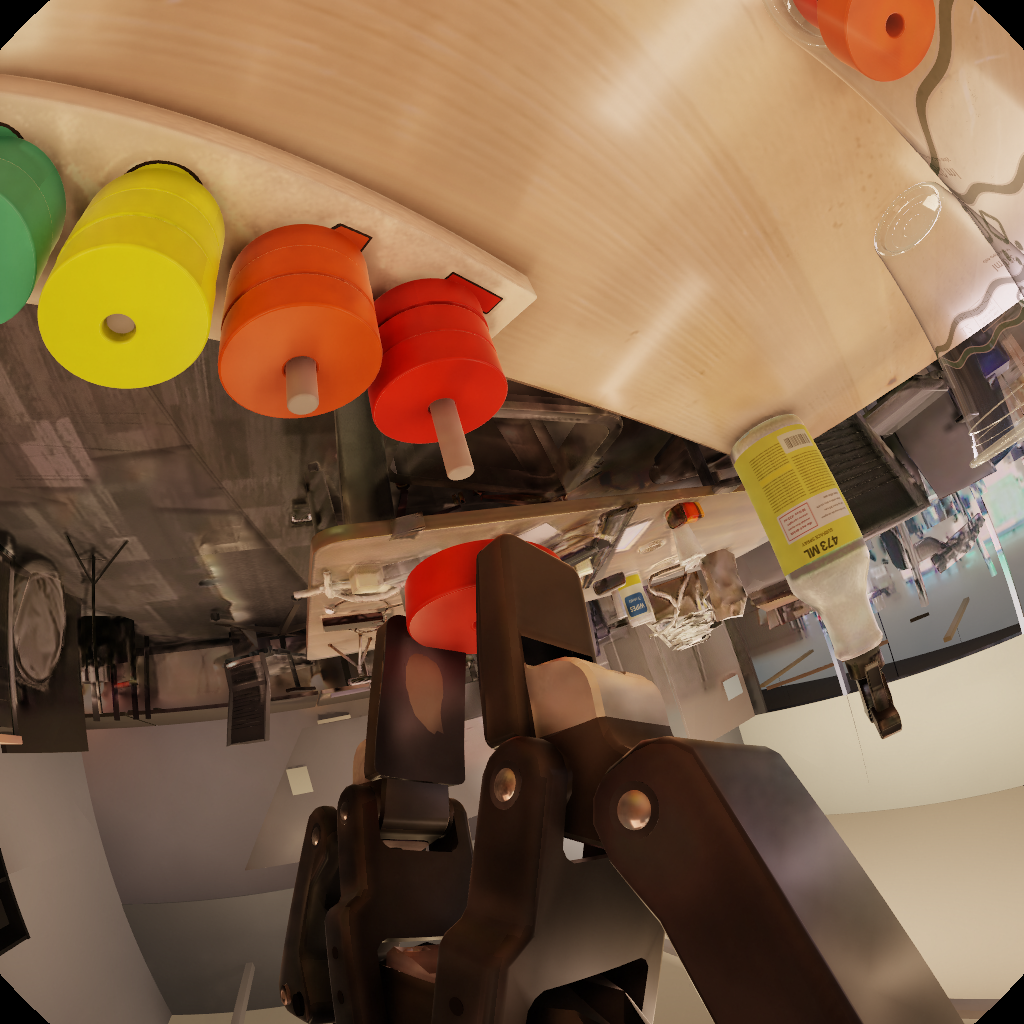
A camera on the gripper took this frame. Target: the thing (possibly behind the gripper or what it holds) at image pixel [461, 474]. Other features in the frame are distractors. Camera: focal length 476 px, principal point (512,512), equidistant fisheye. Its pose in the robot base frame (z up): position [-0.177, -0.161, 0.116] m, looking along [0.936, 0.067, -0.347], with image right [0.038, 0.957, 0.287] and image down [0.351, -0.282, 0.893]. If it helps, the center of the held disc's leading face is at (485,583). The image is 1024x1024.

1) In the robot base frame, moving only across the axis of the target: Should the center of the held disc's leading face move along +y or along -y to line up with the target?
+y
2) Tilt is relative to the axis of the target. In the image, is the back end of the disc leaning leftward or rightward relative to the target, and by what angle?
Leftward, 7°
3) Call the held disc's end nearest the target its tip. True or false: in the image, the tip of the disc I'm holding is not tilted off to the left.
True
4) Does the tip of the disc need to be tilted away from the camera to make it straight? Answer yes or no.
no
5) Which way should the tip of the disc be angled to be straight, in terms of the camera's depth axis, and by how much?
Toward the camera, 16°
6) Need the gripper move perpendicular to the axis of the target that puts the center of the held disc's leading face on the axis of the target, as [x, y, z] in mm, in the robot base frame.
[-1.9, 1.8, 0.0]
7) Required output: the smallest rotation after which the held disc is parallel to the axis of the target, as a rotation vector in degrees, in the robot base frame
[-6, 16, 0]
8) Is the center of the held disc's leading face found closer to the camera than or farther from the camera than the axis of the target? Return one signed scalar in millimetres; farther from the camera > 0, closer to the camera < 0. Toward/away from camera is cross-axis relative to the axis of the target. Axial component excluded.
2.0
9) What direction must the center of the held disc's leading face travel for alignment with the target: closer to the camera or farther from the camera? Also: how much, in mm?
Closer, 2.0 mm
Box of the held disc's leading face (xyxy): [405, 537, 563, 618]
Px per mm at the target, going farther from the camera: 1.8
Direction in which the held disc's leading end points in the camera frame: [-0.16, -0.78, 0.60]
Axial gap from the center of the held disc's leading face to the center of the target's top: 27.4 mm
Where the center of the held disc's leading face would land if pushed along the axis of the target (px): (455,479)
